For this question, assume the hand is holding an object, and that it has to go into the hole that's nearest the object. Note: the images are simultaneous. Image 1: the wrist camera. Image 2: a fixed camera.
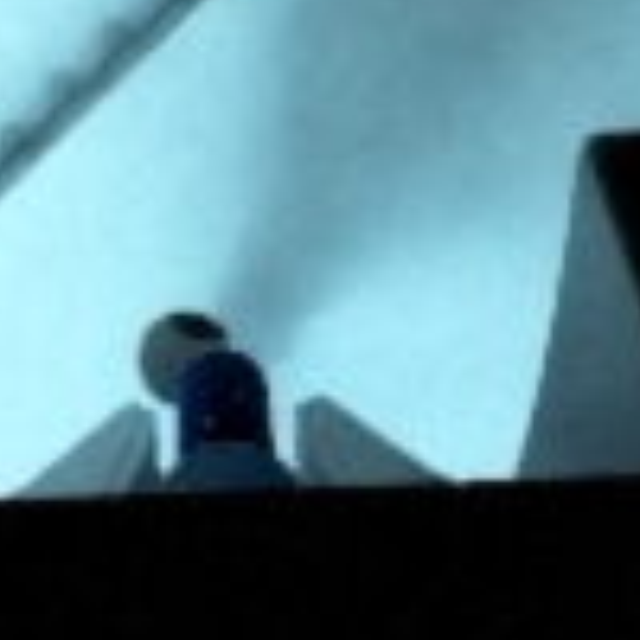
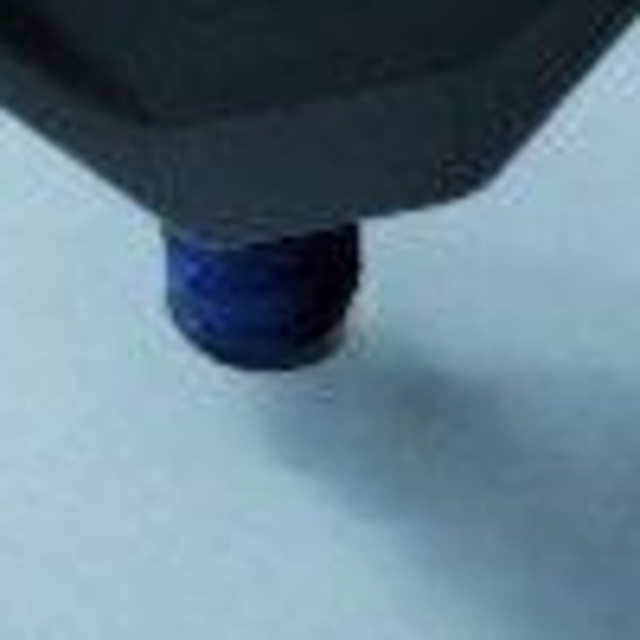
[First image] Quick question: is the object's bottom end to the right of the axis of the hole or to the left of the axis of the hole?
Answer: Right
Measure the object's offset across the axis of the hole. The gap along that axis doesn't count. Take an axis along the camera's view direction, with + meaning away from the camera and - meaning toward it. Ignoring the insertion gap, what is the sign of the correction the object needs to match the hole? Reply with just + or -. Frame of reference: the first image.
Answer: +
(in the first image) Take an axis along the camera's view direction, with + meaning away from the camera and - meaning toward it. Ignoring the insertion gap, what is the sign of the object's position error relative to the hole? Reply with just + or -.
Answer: -
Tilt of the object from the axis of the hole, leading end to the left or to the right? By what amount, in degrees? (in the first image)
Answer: 7° left
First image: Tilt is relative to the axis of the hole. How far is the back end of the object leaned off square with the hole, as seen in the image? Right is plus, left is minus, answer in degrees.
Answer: 7°
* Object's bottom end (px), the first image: [221, 393]
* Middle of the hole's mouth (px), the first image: [186, 360]
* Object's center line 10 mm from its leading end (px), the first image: [224, 450]
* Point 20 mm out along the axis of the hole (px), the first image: [154, 471]
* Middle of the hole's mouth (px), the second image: [270, 288]
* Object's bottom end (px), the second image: [265, 271]
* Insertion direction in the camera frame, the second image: [-0.06, 0.64, 0.77]
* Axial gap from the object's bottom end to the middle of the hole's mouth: 6.6 mm
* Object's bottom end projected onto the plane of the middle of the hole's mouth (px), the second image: [269, 363]
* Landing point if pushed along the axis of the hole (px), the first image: [230, 359]
